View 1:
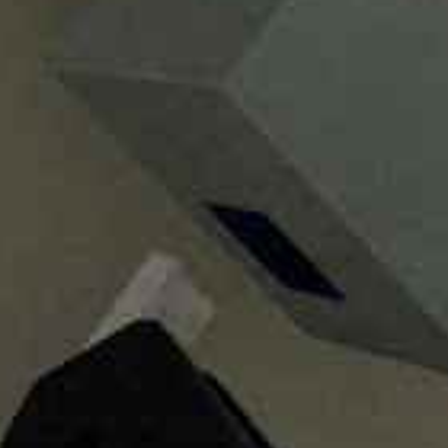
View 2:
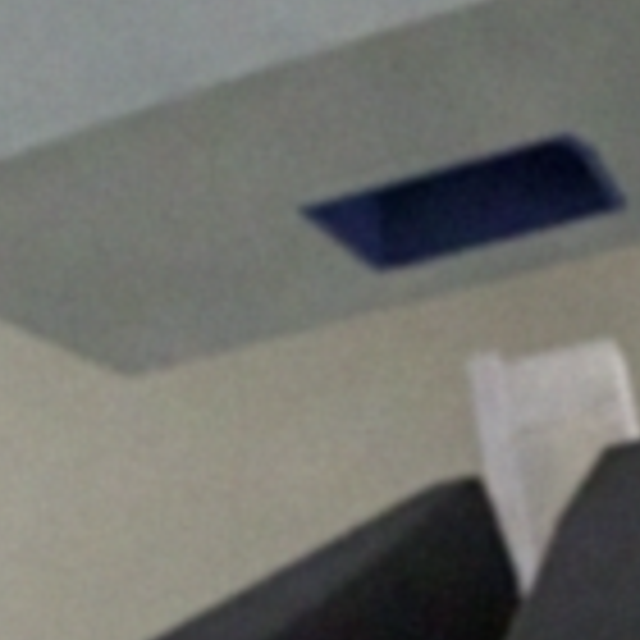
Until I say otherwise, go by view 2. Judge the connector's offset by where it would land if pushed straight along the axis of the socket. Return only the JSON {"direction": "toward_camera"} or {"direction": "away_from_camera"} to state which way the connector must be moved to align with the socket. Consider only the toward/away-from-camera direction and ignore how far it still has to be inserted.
{"direction": "toward_camera"}
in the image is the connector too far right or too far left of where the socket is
too far right
